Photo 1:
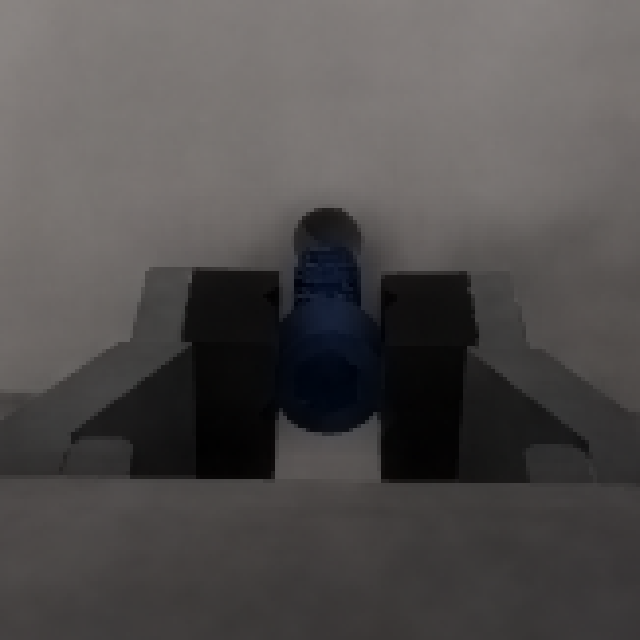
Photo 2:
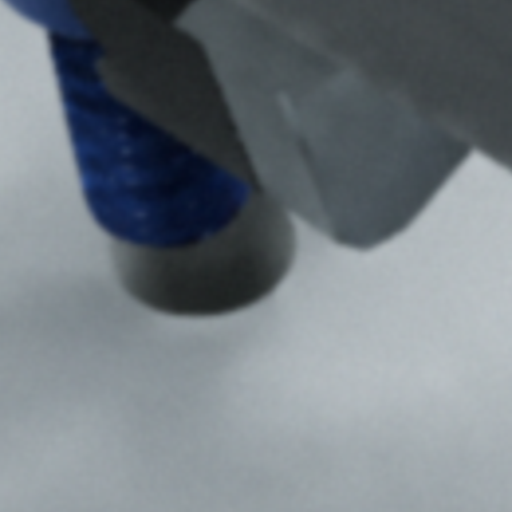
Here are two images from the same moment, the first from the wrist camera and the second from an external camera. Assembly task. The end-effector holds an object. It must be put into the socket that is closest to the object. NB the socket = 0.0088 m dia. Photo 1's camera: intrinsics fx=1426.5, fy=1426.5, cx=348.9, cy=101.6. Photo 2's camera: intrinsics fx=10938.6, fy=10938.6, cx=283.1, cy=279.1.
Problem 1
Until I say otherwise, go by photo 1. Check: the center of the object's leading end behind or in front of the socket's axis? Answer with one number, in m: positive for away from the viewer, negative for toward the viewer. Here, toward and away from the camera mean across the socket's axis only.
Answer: +0.002
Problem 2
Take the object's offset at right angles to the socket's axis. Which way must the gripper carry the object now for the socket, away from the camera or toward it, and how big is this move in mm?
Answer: Toward the camera, 2 mm.
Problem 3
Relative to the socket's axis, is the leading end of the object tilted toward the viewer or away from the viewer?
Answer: toward
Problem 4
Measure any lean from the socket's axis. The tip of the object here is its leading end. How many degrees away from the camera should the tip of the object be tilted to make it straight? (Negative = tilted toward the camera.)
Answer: 7°
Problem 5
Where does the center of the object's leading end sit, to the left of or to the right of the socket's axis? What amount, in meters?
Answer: 0.001 m right
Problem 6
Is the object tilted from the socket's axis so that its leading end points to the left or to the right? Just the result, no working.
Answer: left
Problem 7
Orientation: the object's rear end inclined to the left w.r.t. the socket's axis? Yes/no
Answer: no
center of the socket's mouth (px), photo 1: (328, 241)
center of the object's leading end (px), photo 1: (328, 272)
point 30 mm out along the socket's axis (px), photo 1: (315, 317)
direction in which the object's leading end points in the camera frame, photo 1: [-0.02, -0.31, 0.95]
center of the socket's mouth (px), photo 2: (202, 245)
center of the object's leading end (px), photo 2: (168, 185)
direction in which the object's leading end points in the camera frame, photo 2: [0.11, 0.56, 0.82]
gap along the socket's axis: 0.006 m
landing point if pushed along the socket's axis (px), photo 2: (179, 274)
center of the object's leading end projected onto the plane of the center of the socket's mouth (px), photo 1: (330, 257)
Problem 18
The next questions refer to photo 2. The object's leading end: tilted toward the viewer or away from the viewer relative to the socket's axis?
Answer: away
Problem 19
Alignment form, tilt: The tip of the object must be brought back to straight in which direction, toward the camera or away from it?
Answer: The tip must be brought back 7° toward the camera.
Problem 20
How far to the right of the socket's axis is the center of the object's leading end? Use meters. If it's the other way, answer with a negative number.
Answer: -0.001
